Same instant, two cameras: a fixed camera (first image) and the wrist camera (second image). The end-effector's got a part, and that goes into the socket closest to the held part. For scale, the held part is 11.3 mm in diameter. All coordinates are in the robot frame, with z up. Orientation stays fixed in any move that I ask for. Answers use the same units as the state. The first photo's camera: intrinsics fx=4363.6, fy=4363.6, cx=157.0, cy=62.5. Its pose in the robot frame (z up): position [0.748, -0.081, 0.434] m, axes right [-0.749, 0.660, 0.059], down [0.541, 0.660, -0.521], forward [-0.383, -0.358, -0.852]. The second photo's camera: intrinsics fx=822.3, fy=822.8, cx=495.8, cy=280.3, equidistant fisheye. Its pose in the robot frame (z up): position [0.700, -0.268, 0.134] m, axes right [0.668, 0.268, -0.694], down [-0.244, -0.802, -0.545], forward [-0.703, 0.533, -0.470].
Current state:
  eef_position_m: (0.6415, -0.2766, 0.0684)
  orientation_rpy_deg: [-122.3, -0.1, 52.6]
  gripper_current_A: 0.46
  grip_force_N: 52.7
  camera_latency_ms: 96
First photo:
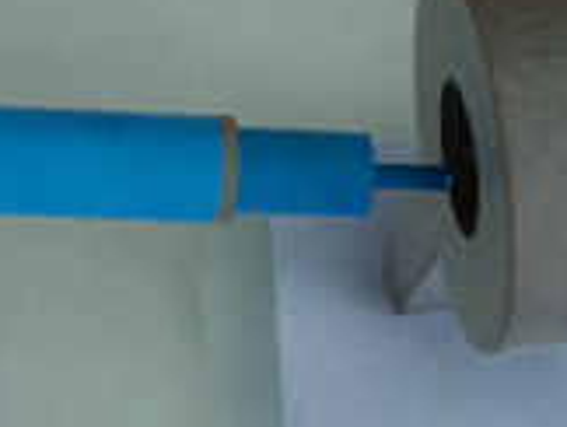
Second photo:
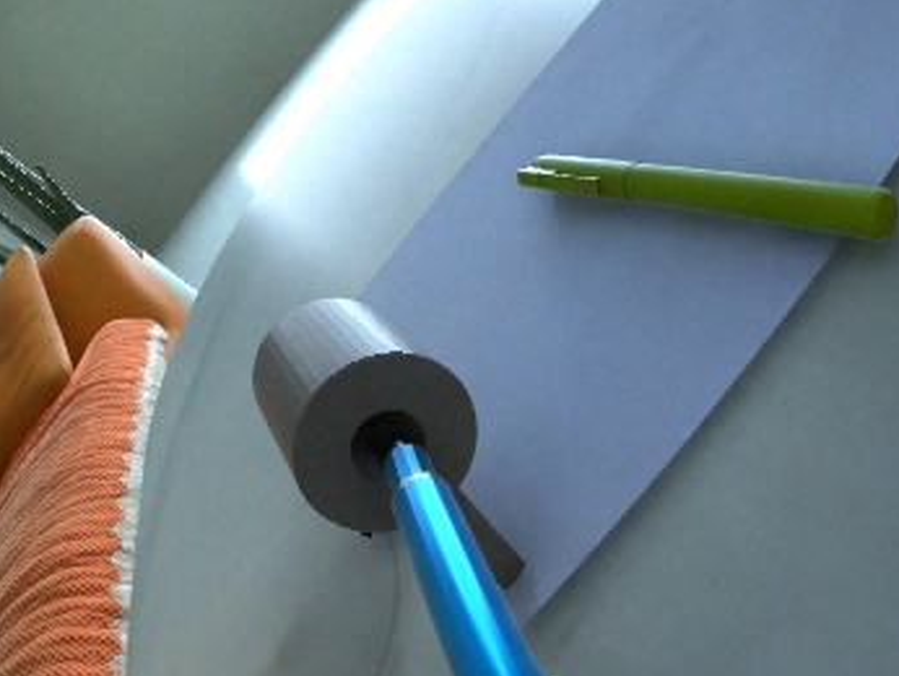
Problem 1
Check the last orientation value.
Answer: [-122.3, -0.1, 52.6]
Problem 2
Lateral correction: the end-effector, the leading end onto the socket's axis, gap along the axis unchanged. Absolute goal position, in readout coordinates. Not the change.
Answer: (0.6406, -0.2781, 0.0694)
